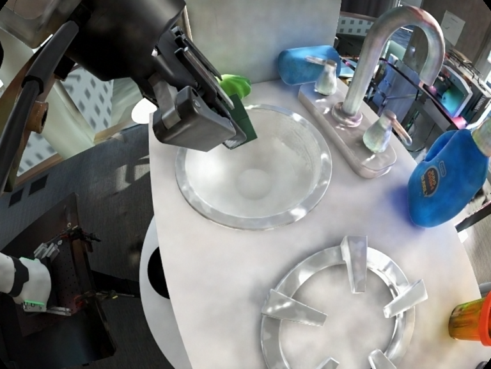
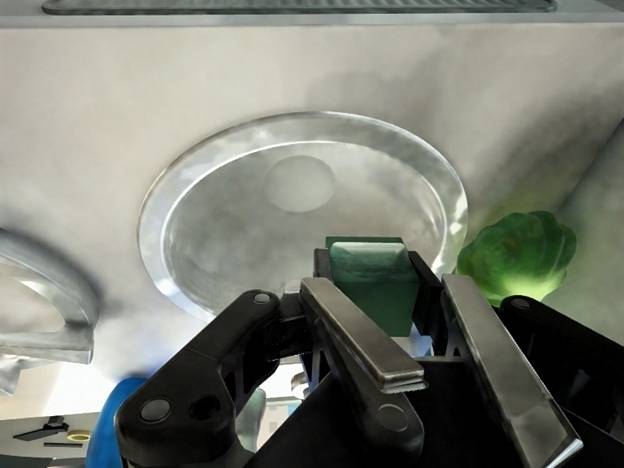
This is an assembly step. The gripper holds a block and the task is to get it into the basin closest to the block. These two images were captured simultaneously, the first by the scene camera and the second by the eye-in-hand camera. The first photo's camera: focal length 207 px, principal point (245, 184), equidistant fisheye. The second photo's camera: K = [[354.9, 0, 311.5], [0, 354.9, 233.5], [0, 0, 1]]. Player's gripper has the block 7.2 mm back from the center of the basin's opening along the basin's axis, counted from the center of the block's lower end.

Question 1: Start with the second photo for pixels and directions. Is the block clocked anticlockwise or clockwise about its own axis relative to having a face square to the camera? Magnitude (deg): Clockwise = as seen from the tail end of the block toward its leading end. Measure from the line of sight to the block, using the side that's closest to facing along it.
clockwise, 17°

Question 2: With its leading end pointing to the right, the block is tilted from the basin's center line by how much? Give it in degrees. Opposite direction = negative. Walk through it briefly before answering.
Leading end at (360, 262)
30 mm back along its center line: (370, 302)
If it were straight, that would be at (373, 314)
The difference has a component of 1.7 px to the left
At about 2.3 px/mm, that's 1.7 / 2.3 = 0.7 mm
Its tail end leans asin(0.7 / 30) = 1° that way, so its leading end points to the right
Answer: 1

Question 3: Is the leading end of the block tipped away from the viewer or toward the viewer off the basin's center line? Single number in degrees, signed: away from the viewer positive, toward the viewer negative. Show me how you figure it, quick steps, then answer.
If it were straight, the block would be seen about 52° from end-on
It's seen about 36° from end-on
Its tail end leans 52 - 36 = 16° toward the viewer, so its leading end points away from the viewer
Answer: 16
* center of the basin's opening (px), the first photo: (253, 151)
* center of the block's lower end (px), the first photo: (239, 131)
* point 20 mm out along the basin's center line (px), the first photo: (253, 138)
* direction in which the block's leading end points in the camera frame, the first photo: [0.28, 0.35, 0.89]
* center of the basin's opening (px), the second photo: (308, 262)
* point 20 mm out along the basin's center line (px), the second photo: (311, 294)
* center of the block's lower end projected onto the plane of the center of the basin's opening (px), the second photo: (358, 251)
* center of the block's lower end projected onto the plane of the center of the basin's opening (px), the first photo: (239, 136)

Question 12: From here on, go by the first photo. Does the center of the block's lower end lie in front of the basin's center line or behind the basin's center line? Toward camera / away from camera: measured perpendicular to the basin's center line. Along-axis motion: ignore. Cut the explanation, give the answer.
behind

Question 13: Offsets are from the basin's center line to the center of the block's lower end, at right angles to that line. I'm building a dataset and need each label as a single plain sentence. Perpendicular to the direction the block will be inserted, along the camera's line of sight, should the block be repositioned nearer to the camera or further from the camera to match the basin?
It should be repositioned nearer to the camera.

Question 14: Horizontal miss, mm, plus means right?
-13.6 mm

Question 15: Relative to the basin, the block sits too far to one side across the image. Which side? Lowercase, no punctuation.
left
